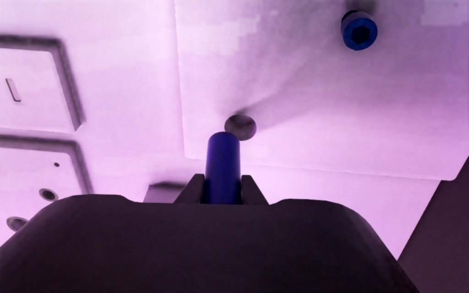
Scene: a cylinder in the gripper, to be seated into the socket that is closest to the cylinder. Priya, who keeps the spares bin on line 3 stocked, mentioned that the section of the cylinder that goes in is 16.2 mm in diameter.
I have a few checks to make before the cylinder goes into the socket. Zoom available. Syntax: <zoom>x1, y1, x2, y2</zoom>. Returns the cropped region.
<zoom>160, 60, 310, 210</zoom>
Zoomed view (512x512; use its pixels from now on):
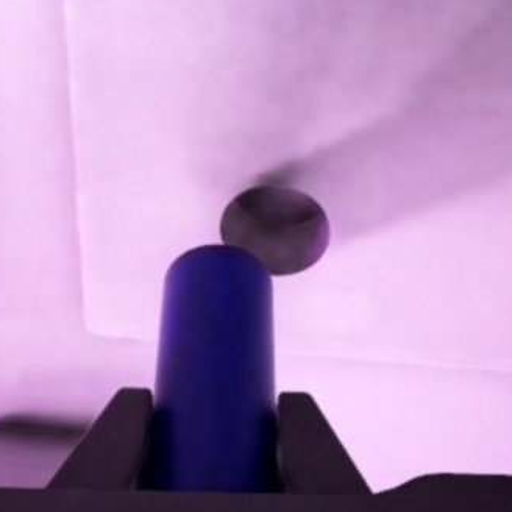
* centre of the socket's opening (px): [275, 231]
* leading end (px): [218, 286]
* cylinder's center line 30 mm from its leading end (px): [211, 430]
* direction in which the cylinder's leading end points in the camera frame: [0.01, -0.62, 0.79]
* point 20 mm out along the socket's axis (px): [264, 314]
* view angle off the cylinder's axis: 38°
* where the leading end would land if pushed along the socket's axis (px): [226, 239]
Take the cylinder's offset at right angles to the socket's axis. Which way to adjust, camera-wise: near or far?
Near.
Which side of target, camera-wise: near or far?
Far.
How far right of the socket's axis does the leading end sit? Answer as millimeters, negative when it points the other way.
-7
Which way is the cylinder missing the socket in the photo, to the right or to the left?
It's missing it to the left.
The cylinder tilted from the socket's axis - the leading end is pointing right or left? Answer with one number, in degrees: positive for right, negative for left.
-5
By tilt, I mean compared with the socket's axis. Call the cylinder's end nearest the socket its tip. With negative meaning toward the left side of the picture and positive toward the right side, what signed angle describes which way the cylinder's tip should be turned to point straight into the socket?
+5°
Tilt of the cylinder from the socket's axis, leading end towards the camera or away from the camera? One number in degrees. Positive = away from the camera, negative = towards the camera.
1
